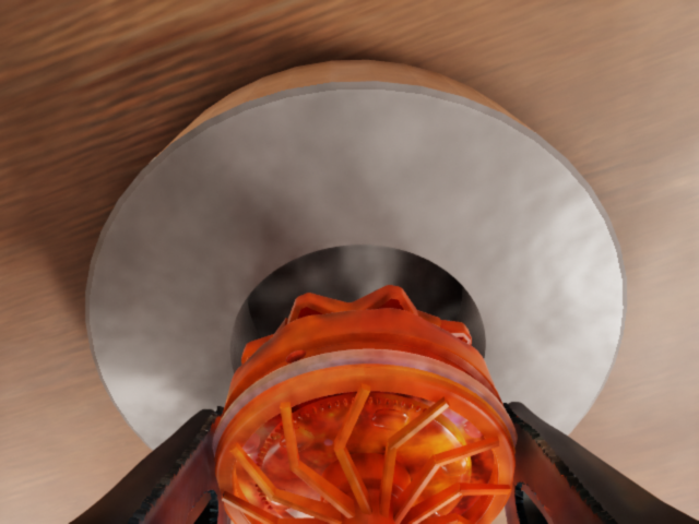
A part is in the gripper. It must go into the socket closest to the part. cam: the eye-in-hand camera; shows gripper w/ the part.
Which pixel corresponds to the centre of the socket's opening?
(358,358)
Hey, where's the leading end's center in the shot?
(360,383)
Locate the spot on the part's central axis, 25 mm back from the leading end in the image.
(365,491)
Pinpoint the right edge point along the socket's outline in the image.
(485,350)
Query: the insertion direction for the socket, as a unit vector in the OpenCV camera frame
[-0.02, -0.48, 0.88]
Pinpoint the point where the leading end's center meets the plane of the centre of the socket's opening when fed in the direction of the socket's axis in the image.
(360,372)
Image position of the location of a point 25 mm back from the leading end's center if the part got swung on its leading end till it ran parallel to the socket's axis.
(366,488)
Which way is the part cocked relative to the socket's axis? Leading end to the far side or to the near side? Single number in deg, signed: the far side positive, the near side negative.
-1
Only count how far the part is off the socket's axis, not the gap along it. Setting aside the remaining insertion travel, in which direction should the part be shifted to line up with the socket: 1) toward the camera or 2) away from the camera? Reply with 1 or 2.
1
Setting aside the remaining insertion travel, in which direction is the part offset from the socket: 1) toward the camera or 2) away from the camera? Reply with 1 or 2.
2
